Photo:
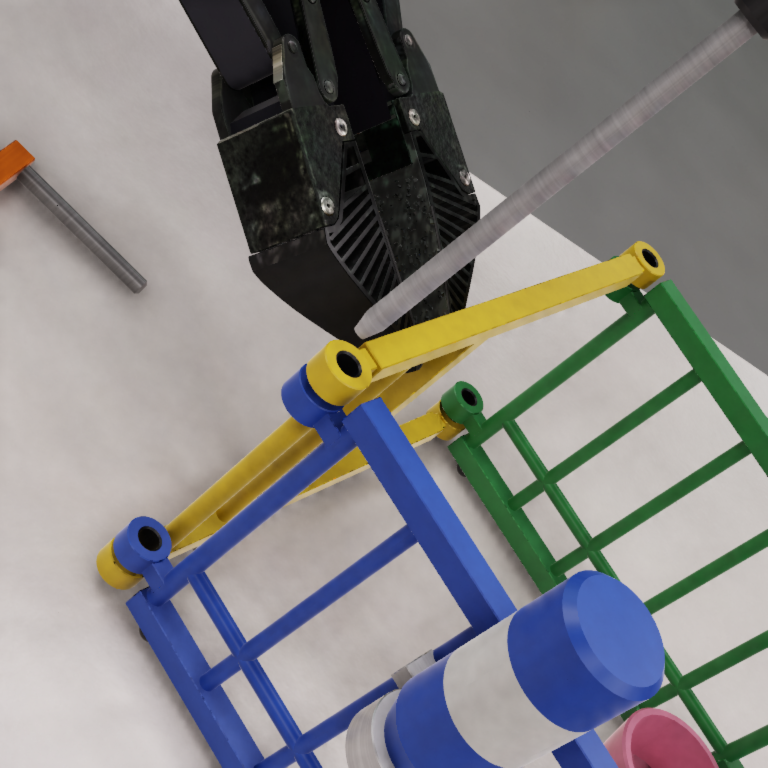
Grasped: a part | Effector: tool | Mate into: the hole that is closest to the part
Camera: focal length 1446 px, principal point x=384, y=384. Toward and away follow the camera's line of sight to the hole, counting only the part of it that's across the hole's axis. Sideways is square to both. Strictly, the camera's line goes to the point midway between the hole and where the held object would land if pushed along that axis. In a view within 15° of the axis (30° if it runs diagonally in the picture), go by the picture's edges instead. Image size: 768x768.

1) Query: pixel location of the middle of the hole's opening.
x=349, y=364

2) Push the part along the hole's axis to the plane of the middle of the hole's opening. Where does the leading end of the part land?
x=340, y=350

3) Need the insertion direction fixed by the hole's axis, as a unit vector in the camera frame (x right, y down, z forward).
[-0.62, 0.52, 0.59]

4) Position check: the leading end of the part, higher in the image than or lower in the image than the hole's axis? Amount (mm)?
Higher, 3.8 mm

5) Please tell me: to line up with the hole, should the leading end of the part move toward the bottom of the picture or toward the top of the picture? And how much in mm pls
Down, 3.8 mm

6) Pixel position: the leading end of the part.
x=359, y=333

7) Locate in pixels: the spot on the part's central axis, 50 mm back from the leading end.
x=524, y=200

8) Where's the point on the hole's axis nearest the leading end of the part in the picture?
x=368, y=346

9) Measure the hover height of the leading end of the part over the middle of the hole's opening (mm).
7.6 mm

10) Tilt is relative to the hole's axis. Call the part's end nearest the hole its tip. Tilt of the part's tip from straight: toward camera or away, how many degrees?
Toward, 16°

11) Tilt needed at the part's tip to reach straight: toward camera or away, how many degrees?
Away, 16°

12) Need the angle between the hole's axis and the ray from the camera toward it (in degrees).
53 degrees
